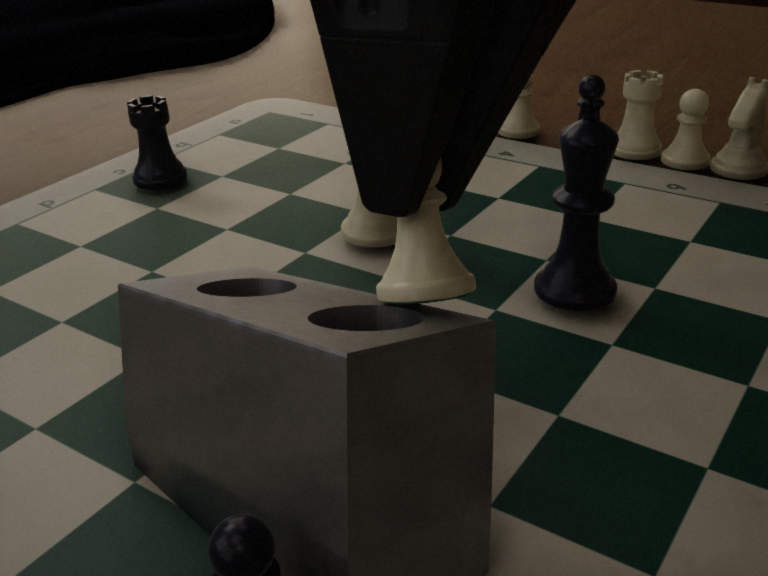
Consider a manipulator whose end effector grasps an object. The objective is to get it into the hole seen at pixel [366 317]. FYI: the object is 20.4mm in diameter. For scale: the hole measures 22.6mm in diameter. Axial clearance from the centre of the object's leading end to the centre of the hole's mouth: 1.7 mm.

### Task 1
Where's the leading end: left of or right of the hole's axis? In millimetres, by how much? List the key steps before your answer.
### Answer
Leading end at [426, 296], hole at [366, 317]
Gap along the axis ≈ 1.7 mm
Pushed straight in, it lands at [426, 304]
Its miss has a component of 60.4 px right
Scale that way ≈ 5.0 px/mm
Offset = 60.4 / 5.0 = 12.1 mm
Answer: 12.1 mm right
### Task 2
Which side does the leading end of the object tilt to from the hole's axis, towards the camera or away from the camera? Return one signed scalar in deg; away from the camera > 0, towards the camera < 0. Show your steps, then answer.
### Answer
If it were straight, the object would be seen about 79° from end-on
It's seen about 83° from end-on
Its back end leans 83 - 79 = 4° away from the camera, so its leading end points towards the camera
Answer: -4
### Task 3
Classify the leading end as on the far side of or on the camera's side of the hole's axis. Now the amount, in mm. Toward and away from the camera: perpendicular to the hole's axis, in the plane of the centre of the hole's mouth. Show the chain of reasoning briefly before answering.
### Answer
Leading end at [426, 296], hole at [366, 317]
Gap along the axis ≈ 1.7 mm
Pushed straight in, it lands at [426, 304]
Its miss has a component of 12.6 px away from the camera
Scale that way ≈ 1.07 px/mm
Offset = 12.6 / 1.07 = 11.8 mm
Answer: 11.8 mm to the far side
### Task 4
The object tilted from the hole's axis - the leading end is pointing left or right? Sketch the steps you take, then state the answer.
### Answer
Leading end at [426, 296]
10 mm back along its center line: [421, 248]
If it were straight, that would be at [427, 248]
The difference has a component of 5.5 px left
At about 4.89 px/mm, that's 5.5 / 4.89 = 1.1 mm
Its back end leans asin(1.1 / 10) = 6° that way, so its leading end points right
Answer: right
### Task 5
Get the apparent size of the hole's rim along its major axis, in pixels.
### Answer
117
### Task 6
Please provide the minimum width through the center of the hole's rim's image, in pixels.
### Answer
26
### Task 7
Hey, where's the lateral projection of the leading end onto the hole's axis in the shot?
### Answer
[366, 308]
